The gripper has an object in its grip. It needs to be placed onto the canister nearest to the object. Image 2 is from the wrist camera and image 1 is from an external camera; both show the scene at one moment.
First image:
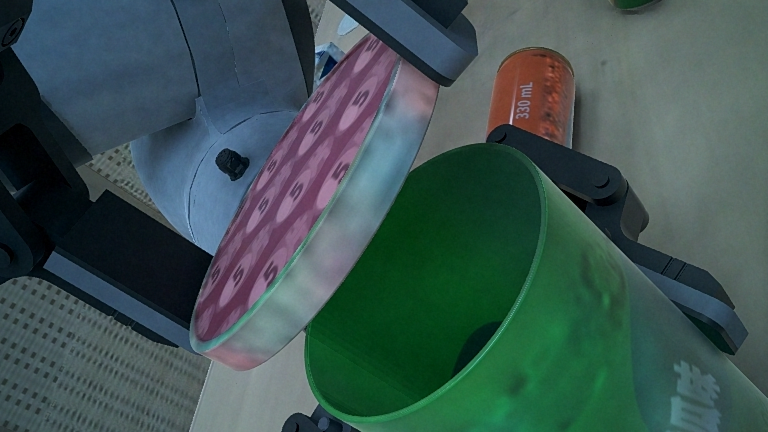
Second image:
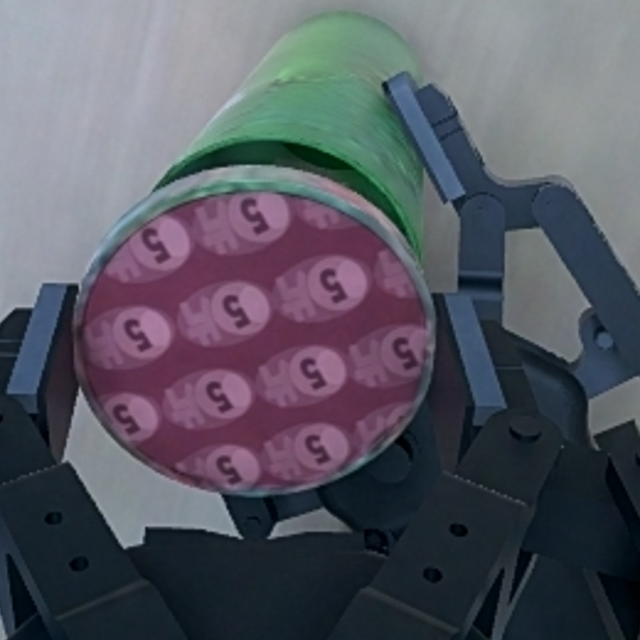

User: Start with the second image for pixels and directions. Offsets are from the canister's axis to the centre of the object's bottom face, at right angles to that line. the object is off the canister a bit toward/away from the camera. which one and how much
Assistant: away, 1 mm
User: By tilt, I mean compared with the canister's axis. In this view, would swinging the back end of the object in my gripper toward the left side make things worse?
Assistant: No
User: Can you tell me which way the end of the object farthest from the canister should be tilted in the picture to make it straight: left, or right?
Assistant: Left
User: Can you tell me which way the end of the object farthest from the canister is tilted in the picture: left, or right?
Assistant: Right
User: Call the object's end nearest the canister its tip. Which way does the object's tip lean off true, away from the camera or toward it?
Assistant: Toward
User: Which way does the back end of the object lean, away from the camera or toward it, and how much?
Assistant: Away from the camera, 2 degrees.
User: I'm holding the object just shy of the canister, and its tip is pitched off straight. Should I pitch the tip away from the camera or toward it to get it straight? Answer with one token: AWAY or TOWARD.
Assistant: AWAY
